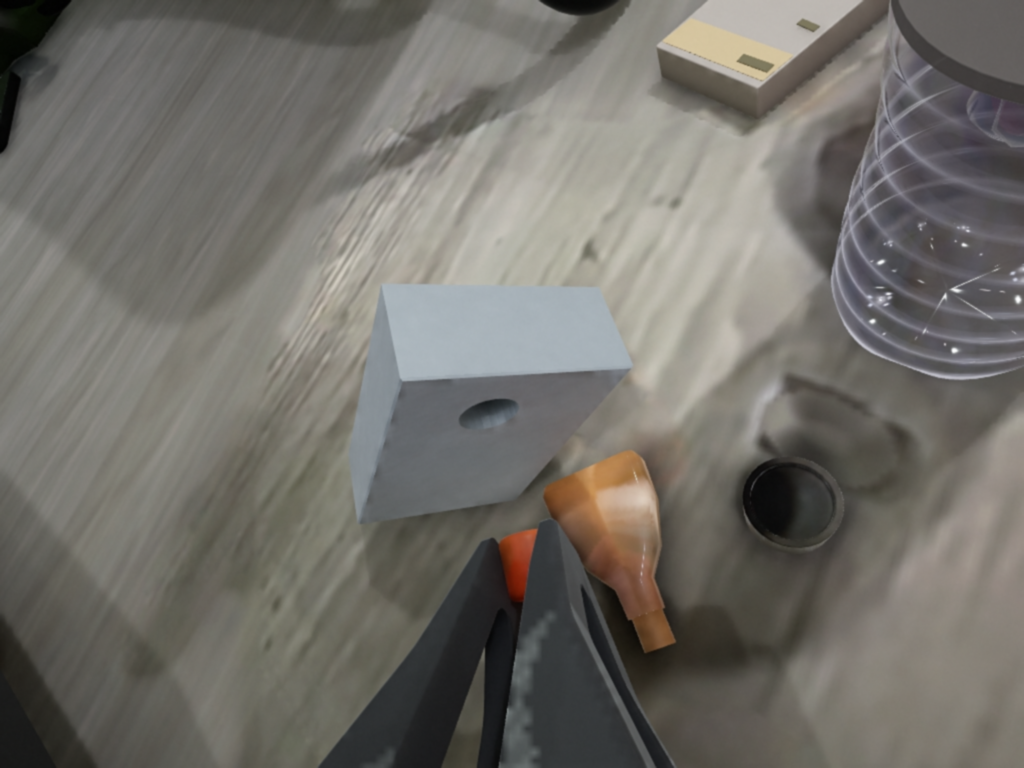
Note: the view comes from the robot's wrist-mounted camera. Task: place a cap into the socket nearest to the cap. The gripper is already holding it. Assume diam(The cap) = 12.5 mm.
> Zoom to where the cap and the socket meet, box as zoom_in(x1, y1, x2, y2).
zoom_in(400, 330, 680, 610)
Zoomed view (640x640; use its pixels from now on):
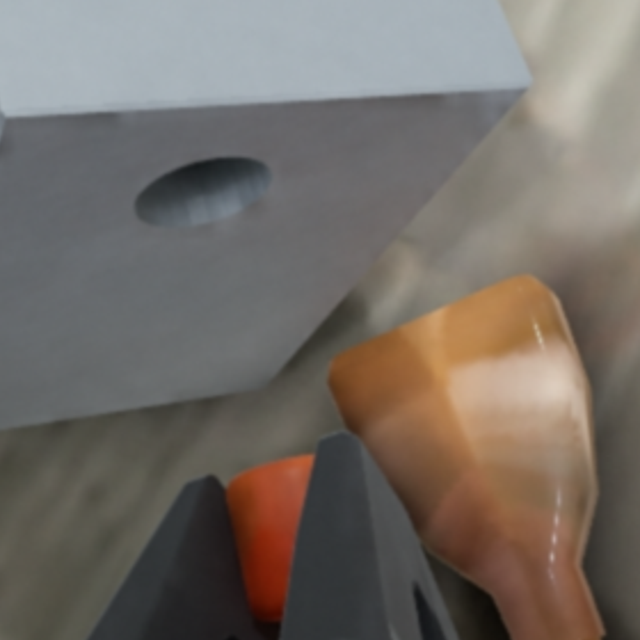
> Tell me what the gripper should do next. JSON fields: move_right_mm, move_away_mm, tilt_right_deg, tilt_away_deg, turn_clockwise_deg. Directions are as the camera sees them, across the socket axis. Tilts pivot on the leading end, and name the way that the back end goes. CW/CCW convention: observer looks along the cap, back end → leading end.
{"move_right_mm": -0.5, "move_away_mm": -7.9, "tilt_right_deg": 4, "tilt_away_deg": -3, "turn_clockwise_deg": 0}
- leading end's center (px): x=285, y=468
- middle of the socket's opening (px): x=203, y=193
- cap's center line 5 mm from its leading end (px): x=296, y=520
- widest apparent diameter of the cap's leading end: 127 px
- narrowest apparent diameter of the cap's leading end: 23 px
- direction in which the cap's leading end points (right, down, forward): [-0.20, -0.88, 0.43]
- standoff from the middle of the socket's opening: 27.7 mm
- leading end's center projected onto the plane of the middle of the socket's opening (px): x=216, y=222
